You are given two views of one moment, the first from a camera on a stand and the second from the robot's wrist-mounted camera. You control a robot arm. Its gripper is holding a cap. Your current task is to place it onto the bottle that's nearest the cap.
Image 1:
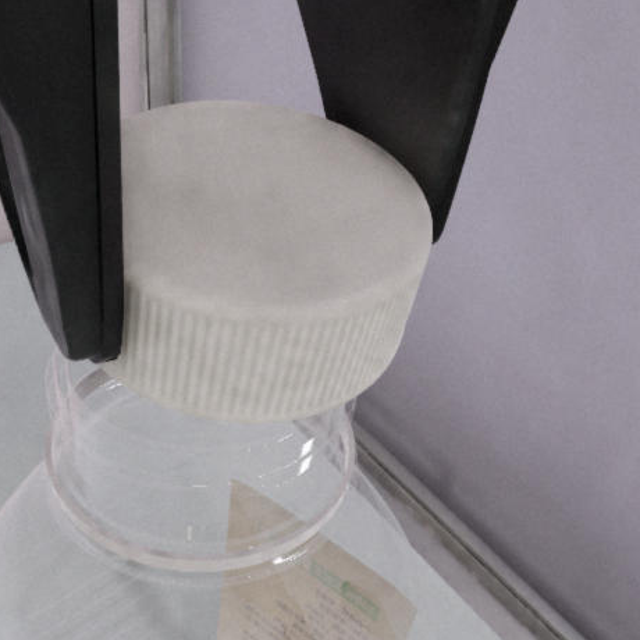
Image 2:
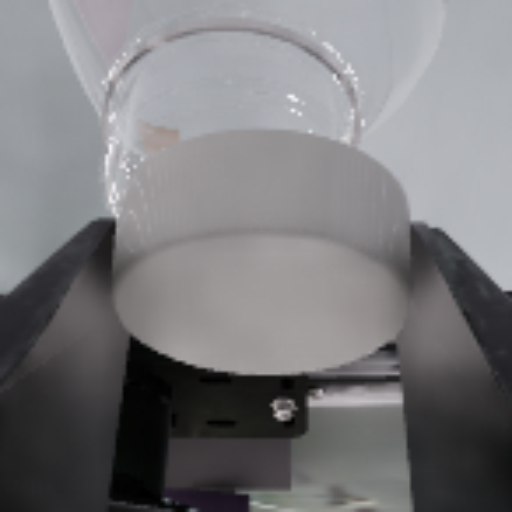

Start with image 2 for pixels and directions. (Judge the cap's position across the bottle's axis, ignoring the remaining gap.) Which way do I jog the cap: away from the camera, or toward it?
away
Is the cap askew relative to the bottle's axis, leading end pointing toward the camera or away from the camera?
toward
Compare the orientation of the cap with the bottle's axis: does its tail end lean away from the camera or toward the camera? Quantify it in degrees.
away, 10°
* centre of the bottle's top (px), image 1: [202, 347]
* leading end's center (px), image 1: [236, 287]
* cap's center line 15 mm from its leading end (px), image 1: [251, 188]
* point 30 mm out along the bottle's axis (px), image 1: [204, 115]
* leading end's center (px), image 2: [263, 218]
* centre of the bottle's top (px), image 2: [226, 199]
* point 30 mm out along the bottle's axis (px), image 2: [217, 358]
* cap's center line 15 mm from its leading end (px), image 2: [260, 308]
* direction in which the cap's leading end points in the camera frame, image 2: [0.03, -0.79, 0.61]
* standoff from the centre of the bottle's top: 0.60 cm
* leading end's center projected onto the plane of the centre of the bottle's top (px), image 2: [264, 190]
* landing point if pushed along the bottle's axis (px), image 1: [234, 326]
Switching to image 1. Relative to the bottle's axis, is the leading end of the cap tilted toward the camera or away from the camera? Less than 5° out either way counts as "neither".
away
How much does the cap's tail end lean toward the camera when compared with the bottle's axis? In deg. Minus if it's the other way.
9
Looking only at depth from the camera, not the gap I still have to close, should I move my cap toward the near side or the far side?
Toward the near side.
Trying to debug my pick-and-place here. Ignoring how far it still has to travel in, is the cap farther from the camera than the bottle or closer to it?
Farther
